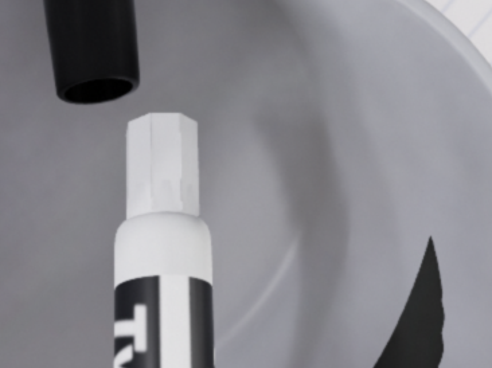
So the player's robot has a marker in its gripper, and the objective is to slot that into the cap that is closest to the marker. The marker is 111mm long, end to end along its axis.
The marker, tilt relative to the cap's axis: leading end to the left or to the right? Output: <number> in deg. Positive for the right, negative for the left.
5

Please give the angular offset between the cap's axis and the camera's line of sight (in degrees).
71

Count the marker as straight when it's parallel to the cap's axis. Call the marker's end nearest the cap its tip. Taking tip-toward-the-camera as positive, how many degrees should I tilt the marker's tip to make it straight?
10 degrees

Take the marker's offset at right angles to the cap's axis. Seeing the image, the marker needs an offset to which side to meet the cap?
The left

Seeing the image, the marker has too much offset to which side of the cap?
The right

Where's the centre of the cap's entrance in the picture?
[98, 90]

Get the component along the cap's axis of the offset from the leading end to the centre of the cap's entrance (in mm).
11.3

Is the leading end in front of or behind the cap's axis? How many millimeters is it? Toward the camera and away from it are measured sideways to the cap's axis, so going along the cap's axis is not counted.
8.0 mm in front

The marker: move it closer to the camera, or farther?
Farther

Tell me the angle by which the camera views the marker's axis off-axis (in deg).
64

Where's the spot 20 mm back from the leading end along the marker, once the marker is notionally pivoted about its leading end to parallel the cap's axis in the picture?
[173, 237]

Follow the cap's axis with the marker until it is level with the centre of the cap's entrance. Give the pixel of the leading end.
[154, 67]

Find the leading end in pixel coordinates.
[161, 128]
